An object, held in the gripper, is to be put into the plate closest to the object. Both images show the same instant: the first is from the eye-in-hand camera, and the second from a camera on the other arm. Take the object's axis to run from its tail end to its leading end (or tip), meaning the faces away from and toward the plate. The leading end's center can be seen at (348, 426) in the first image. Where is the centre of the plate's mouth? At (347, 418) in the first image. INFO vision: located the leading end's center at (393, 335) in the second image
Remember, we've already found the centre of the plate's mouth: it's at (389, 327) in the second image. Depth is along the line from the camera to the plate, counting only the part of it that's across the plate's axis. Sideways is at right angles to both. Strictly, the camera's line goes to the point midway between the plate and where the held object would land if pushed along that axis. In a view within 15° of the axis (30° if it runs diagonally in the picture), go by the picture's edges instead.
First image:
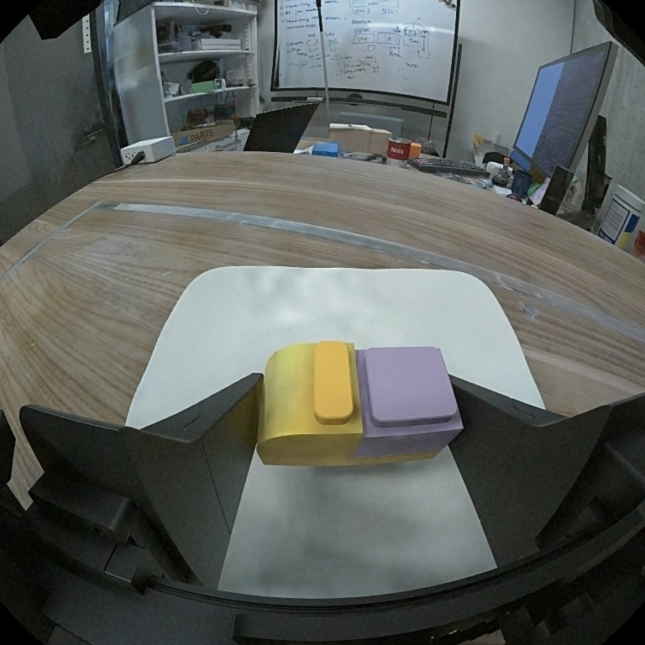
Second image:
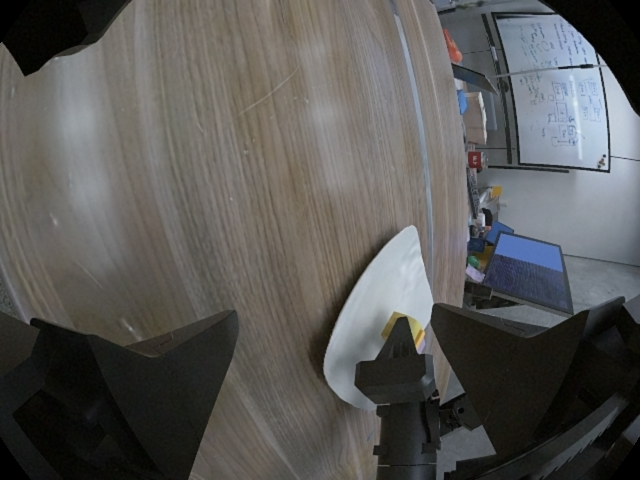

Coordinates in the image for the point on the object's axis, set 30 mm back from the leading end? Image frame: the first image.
(357, 387)
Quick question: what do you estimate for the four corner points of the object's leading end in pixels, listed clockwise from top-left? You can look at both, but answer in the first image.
(270, 392), (418, 389), (433, 458), (264, 464)
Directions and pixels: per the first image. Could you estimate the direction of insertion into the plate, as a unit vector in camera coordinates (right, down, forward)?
[-0.01, 0.68, 0.73]
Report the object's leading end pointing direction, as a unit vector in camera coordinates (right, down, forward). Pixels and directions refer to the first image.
[-0.02, 0.69, 0.72]
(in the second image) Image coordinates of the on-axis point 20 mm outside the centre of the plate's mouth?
(403, 332)
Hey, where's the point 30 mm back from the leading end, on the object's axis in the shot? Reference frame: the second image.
(415, 342)
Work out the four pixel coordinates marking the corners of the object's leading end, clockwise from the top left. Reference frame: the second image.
(393, 311), (404, 335), (393, 355), (380, 334)
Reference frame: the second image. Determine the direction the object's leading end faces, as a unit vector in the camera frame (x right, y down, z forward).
[-0.71, -0.12, 0.70]
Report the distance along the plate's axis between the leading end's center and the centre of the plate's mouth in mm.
10 mm
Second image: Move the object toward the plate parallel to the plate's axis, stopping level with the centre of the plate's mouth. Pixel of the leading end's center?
(386, 332)
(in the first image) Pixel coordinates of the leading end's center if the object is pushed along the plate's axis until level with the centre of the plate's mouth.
(346, 436)
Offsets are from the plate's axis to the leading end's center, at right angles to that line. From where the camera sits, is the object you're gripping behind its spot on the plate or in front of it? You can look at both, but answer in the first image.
In front
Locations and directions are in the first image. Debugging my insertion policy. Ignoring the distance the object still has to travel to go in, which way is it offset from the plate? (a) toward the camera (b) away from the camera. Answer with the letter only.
a
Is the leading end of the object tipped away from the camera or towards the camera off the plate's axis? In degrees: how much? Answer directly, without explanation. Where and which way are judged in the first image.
Towards, 1°
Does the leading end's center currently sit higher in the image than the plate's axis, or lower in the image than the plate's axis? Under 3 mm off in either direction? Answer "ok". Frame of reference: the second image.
Lower
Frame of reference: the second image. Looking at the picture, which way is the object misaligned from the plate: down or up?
Down
